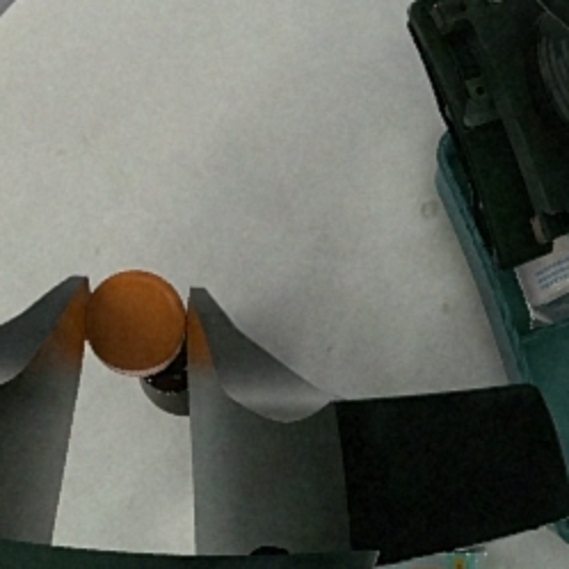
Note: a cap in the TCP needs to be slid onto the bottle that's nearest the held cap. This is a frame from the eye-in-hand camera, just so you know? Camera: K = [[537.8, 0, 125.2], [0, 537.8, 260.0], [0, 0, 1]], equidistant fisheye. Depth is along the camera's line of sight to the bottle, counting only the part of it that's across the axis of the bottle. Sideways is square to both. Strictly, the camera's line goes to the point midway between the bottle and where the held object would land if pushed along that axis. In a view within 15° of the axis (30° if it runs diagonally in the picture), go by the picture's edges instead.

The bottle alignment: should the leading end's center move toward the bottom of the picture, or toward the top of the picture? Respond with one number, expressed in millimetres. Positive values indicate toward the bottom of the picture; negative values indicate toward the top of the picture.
+2.2
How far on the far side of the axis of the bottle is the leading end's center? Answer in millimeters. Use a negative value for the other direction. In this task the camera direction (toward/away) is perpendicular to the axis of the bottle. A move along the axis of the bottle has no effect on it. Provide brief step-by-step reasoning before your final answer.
Leading end at [136, 328], bottle at [159, 347]
Gap along the axis ≈ 29.0 mm
Pushed straight on, it lands at [167, 344]
Its miss has a component of 5.3 px to the near side
Scale that way ≈ 2.66 px/mm
Offset = 5.3 / 2.66 = 2.0 mm
Final answer: -2.0
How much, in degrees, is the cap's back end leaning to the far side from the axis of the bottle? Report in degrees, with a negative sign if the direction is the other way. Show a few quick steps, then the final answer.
Leading end at [136, 328]
10 mm back along its center line: [135, 323]
If it were straight, that would be at [123, 321]
The difference has a component of 10.4 px to the near side
At about 3.19 px/mm, that's 10.4 / 3.19 = 3.3 mm
Its back end leans asin(3.3 / 10) = 19° that way, so its leading end points to the far side
Final answer: -19
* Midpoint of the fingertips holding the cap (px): [136, 273]
